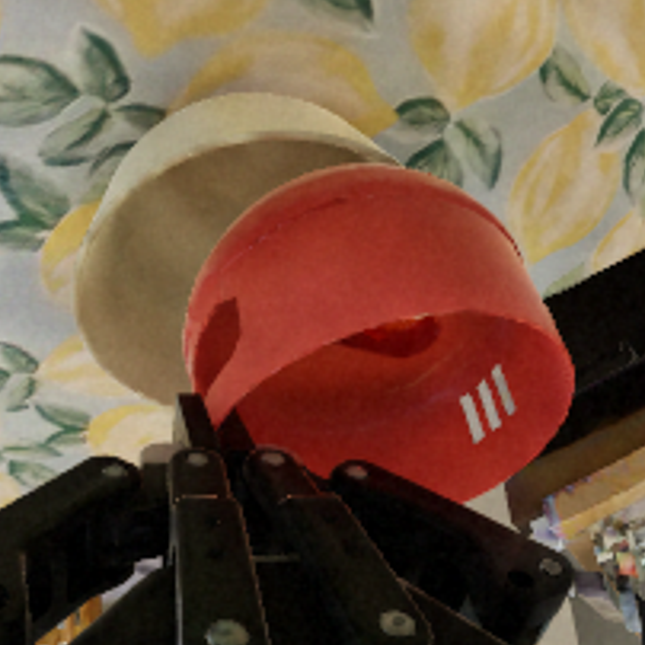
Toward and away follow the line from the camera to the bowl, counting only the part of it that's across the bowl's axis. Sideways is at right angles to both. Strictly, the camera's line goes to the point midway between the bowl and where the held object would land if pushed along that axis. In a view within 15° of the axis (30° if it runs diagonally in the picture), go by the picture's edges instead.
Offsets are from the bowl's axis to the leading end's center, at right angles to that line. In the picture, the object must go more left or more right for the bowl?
More left
